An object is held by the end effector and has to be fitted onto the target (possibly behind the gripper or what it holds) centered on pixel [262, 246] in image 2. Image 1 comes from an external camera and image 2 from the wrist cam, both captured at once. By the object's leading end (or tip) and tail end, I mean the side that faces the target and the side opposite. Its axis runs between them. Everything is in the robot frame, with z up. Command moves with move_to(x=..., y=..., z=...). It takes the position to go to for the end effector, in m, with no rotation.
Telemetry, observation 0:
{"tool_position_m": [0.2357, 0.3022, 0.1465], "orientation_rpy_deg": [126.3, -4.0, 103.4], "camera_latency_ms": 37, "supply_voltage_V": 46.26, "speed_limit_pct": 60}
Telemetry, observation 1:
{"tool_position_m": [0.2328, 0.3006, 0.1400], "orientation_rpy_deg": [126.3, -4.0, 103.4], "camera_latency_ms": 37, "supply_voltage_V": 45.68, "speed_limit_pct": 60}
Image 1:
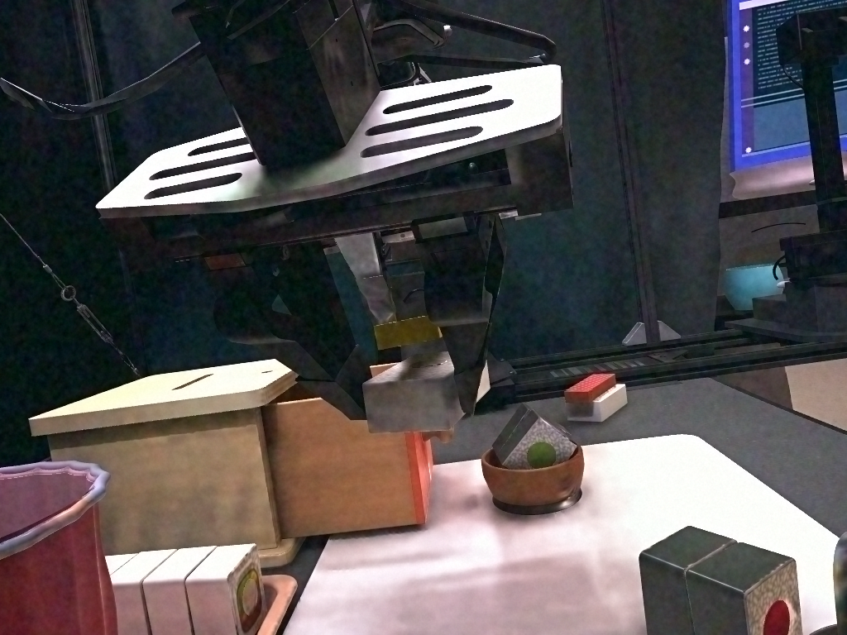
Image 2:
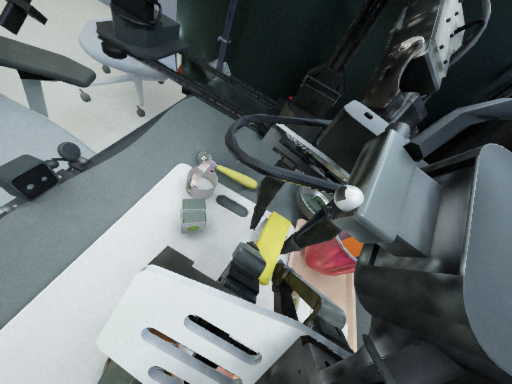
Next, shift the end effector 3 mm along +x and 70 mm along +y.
move_to(x=0.2358, y=0.3706, z=0.1400)

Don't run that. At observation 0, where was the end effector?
[0.2357, 0.3022, 0.1465]
